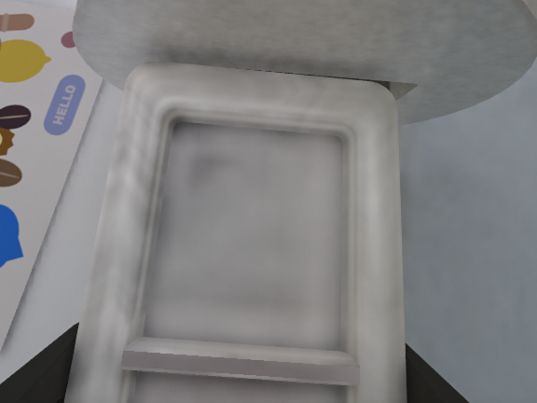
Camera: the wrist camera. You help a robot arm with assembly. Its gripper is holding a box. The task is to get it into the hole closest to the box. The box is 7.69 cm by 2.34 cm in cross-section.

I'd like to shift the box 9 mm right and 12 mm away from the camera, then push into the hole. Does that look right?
No. Tilt the box's back end 3° away from the camera, pivoting on its leading end. Then make that move, and push it straight in.
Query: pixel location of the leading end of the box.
(262, 85)
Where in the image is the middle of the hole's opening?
(289, 87)
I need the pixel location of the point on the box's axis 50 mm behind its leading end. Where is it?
(249, 252)
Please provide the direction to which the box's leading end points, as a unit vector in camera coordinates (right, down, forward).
[0.08, -0.96, 0.27]
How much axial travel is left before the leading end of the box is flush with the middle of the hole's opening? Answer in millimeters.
4 mm
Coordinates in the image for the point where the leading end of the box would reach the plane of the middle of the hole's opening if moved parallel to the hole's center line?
(263, 72)
